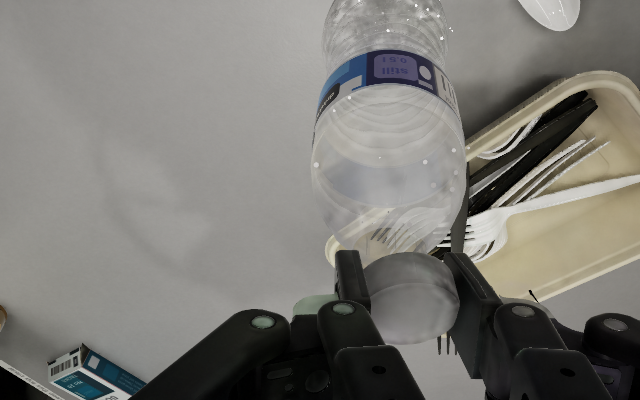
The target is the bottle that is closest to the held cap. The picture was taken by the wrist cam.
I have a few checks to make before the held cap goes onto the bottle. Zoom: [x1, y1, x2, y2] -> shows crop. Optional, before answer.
[280, 180, 450, 350]
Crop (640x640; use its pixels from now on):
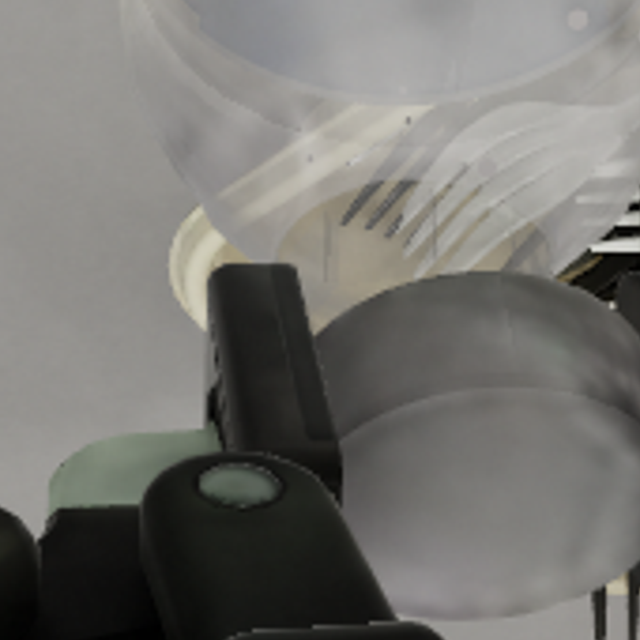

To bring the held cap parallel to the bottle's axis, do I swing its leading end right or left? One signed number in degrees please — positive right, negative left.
5

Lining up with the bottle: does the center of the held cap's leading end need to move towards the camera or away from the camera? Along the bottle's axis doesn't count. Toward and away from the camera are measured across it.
away

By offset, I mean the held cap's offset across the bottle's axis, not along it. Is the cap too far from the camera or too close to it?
Too close to the camera, by 7 mm.

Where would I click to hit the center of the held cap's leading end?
[464, 392]

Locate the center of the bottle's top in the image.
[414, 355]

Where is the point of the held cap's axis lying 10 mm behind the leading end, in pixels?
[482, 493]

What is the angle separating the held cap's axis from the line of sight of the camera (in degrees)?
51°

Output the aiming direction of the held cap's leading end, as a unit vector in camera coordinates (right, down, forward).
[-0.02, -0.66, 0.75]

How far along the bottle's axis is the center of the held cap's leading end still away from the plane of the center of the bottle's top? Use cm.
1.0 cm

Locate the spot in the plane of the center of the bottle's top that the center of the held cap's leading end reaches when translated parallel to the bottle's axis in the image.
[460, 302]

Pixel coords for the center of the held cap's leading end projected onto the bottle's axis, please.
[416, 444]

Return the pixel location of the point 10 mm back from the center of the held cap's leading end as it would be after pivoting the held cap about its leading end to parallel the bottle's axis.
[469, 494]

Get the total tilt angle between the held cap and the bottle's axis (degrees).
5°
